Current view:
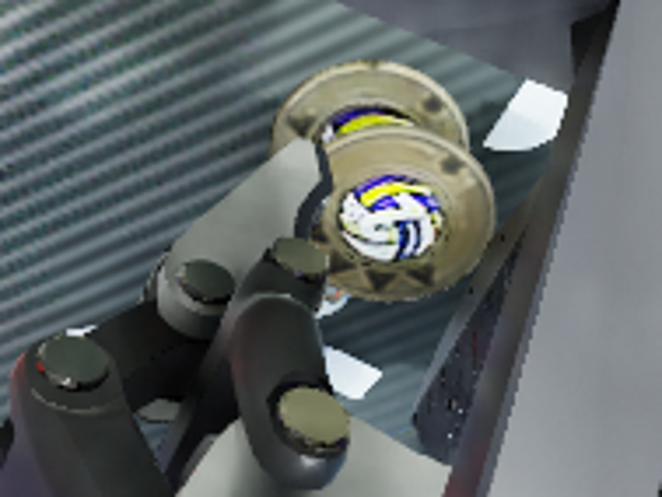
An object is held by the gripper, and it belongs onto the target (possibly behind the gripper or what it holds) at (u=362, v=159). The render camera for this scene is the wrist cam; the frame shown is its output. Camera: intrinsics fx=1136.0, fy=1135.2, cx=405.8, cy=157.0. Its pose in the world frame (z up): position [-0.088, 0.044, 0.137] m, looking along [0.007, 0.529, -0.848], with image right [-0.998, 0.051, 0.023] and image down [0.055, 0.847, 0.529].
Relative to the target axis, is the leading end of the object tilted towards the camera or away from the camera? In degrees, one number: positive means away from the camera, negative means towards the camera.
0
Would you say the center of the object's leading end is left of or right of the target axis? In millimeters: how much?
right, 4.1 mm
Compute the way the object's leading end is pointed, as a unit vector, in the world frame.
[0.00, 0.00, -1.00]
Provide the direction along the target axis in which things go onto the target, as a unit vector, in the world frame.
[0.00, 0.00, -1.00]
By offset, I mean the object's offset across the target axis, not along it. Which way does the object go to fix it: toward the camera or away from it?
Toward the camera, 5.3 mm.
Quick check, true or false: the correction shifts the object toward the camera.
True
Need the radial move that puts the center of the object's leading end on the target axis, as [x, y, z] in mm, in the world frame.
[3.7, -5.6, 0.0]
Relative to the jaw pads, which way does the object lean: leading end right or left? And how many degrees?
Unclear from this view: probably between 18° left and 50° right. A closer look or another angle would help.
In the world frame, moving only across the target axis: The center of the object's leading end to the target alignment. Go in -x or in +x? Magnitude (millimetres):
+x, 3.7 mm
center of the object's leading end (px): [384, 219]
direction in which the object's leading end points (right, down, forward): [-0.02, -0.53, 0.85]
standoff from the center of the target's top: 11.8 mm
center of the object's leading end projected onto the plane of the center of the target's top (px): [383, 183]
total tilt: 0°
